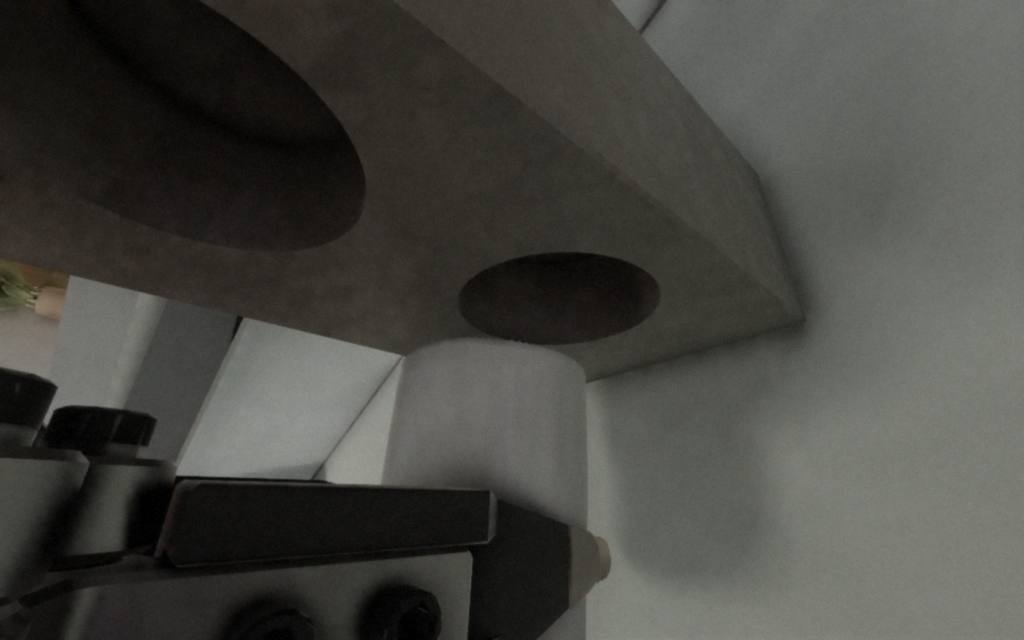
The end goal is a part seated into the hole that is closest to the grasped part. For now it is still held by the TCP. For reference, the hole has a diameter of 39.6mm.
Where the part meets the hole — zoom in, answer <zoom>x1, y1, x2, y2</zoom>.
<zoom>290, 150, 750, 610</zoom>
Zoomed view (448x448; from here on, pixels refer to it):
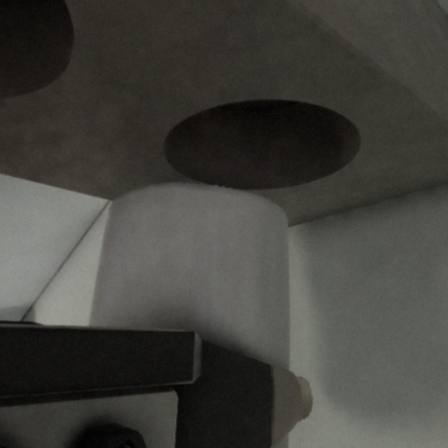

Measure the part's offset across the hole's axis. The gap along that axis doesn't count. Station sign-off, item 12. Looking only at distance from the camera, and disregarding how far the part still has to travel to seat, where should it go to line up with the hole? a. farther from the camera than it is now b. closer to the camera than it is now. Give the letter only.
b

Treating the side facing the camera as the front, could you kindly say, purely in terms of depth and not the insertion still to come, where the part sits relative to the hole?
Behind it

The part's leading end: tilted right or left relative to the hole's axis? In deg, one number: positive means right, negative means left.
3.4

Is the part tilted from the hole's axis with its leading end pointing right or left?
Right

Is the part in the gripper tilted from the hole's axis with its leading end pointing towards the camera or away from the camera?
Towards

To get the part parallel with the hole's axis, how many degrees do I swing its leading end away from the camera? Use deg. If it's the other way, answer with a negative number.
2.3

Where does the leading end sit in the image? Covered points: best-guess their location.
(199, 208)

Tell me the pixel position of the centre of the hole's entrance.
(260, 154)

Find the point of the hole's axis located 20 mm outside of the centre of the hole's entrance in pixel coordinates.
(265, 252)

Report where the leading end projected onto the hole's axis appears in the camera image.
(262, 190)

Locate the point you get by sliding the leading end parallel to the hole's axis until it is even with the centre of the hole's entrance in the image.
(200, 175)

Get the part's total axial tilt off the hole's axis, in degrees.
4.1
